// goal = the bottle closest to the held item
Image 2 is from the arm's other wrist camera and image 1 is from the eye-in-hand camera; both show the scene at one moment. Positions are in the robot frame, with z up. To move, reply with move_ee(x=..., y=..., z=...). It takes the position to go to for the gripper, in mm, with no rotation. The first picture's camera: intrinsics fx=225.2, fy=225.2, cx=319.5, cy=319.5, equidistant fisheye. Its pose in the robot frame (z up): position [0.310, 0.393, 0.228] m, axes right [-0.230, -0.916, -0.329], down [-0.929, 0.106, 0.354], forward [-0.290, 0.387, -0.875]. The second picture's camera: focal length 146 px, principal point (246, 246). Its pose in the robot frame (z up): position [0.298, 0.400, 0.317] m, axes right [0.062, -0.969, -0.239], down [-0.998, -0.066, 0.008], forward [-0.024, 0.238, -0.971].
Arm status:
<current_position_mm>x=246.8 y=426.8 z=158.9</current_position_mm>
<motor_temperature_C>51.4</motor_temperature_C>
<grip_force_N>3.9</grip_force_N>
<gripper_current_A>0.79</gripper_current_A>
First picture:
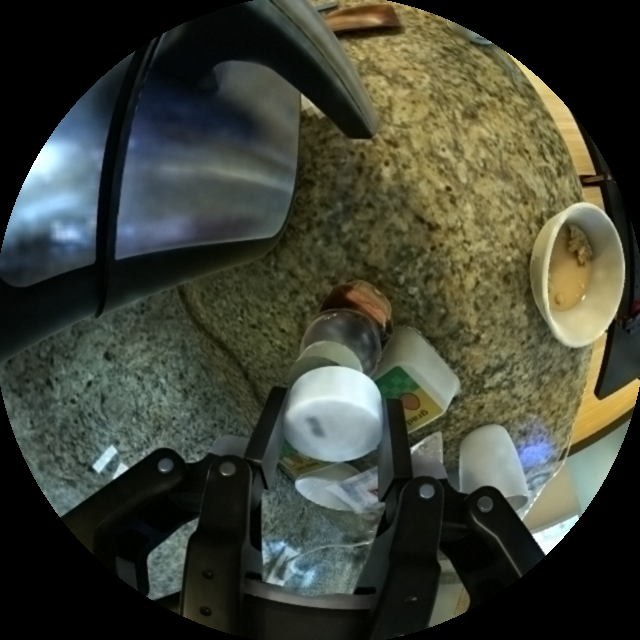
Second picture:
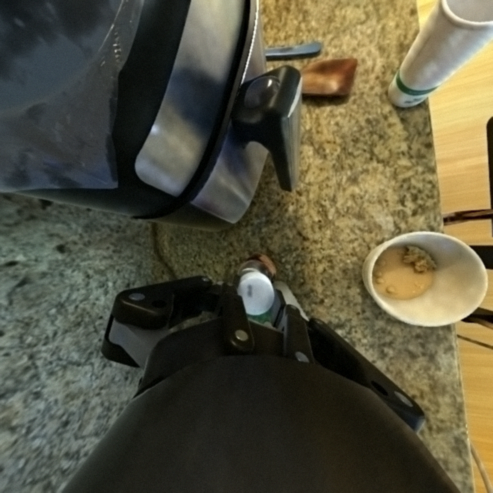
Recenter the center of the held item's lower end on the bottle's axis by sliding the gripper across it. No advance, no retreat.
move_ee(x=249.0, y=436.4, z=158.9)
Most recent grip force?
3.9 N
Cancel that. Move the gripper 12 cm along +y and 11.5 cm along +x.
move_ee(x=361.8, y=546.8, z=158.9)
